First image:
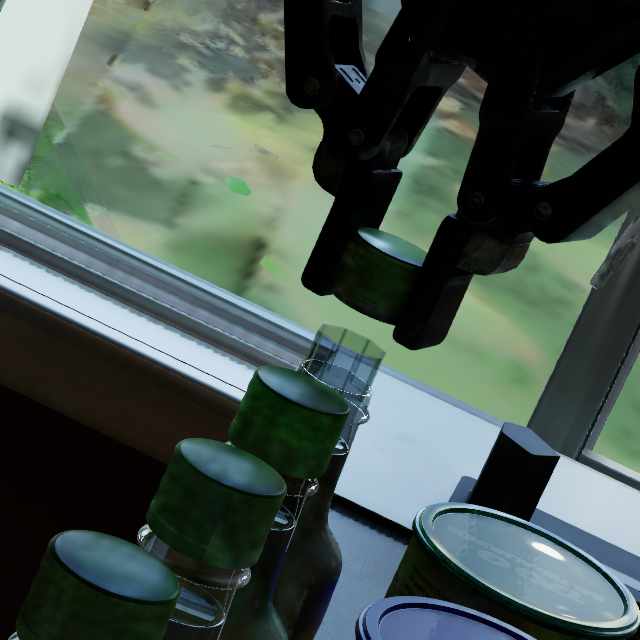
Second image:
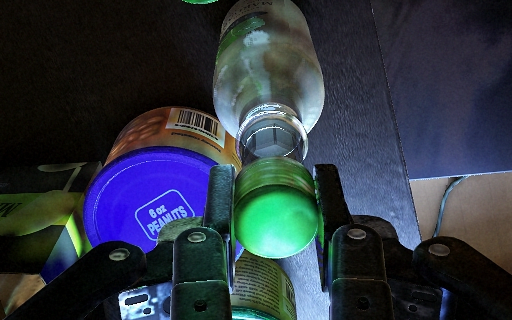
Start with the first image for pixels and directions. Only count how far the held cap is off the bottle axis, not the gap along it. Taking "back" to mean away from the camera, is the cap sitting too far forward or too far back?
too far back

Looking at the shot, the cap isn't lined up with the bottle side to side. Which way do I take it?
Left

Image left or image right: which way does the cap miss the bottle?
Image right
